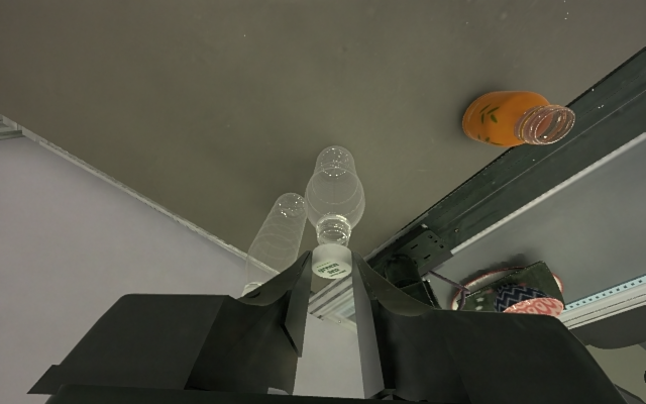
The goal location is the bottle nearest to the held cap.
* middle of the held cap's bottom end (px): (331, 254)
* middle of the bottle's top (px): (333, 241)
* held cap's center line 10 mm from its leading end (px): (331, 266)
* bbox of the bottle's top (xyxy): [318, 229, 348, 252]
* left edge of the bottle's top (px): (318, 241)
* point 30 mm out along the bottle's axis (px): (332, 271)
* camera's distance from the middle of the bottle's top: 16.1 cm
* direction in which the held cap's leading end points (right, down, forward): [0.05, -0.69, 0.72]
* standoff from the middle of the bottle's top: 12 mm
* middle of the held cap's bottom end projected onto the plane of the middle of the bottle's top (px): (332, 243)
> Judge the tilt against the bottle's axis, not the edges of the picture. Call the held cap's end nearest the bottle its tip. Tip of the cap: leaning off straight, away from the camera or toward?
Toward
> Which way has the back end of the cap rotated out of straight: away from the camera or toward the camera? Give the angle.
Away from the camera, 15°
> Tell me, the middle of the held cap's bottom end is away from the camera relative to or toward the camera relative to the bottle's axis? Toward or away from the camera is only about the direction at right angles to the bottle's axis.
away
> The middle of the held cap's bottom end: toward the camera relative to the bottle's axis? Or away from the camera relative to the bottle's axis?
away
